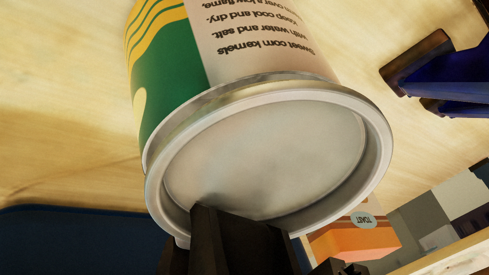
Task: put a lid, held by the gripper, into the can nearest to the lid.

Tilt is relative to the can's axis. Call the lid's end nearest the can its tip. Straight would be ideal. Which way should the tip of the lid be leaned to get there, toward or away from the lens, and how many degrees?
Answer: Toward the lens, 9°
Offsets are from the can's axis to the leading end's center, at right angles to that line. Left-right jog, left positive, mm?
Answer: 2.8 mm
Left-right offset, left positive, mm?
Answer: -2.8 mm
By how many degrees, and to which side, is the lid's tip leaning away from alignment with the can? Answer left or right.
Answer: 3 degrees, right
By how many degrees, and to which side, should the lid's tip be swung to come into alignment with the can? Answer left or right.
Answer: 3 degrees, left
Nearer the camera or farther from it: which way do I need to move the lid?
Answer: Farther from it.
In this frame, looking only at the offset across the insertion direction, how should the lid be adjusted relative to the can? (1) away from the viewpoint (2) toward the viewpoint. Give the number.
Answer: 1
